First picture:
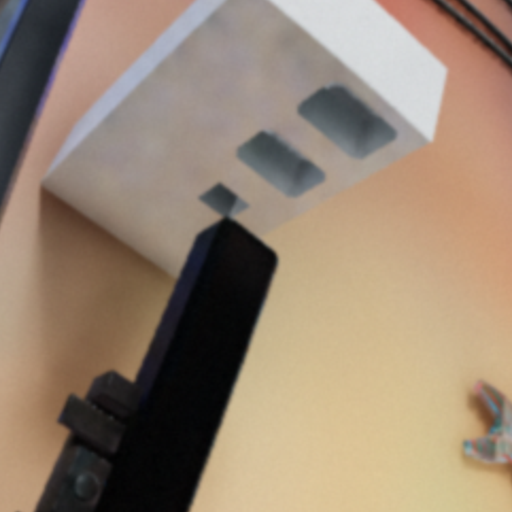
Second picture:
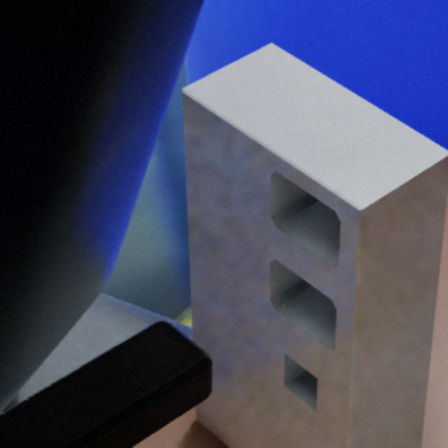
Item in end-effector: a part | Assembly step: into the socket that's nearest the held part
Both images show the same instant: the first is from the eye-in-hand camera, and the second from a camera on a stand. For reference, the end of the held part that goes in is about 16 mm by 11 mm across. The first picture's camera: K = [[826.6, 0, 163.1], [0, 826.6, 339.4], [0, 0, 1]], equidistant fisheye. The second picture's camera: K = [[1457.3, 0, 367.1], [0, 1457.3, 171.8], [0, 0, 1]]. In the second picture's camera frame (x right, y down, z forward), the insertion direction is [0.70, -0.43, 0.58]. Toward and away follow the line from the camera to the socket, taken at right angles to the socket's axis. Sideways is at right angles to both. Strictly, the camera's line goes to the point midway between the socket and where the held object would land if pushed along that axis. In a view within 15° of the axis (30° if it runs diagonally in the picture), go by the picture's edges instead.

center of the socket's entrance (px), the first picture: (280,164)
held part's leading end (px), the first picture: (241,241)
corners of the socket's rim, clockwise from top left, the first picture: (230,152), (267,126), (330,177), (291,200)
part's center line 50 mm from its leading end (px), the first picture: (159,449)
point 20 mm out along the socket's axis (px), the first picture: (255,228)
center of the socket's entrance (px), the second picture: (302,304)
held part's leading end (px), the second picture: (190,354)
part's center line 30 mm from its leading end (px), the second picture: (63,433)
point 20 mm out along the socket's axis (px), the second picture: (229,353)
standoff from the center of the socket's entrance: 27.0 mm
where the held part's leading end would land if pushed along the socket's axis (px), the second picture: (291,288)
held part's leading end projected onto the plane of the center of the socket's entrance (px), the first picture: (275,152)
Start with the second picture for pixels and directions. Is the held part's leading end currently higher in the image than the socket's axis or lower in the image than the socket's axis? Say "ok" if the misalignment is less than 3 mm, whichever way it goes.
higher
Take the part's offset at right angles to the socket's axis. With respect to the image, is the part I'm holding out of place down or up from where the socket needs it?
up
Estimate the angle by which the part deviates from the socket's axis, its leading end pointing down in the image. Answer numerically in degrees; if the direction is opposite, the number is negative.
1
